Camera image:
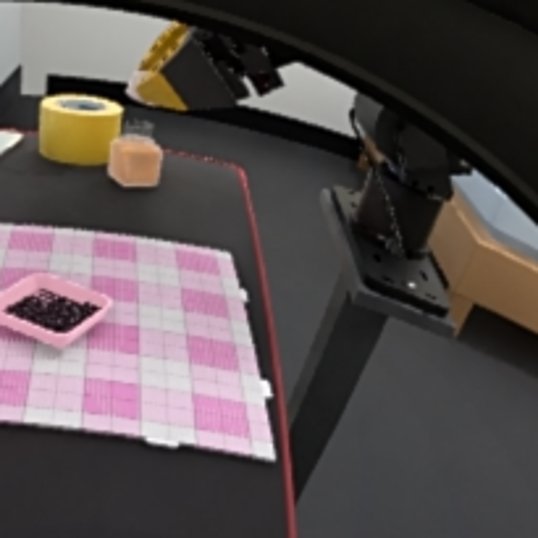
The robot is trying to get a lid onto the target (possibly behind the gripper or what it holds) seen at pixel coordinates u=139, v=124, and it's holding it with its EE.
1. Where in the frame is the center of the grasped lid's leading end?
(144, 97)
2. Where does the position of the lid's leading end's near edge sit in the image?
(143, 103)
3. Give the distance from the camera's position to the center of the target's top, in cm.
59.8 cm
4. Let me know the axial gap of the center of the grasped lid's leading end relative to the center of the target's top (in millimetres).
26.5 mm
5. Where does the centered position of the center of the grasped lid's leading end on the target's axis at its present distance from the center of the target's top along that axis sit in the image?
(142, 94)
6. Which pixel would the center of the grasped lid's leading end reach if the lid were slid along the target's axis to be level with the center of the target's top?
(141, 126)
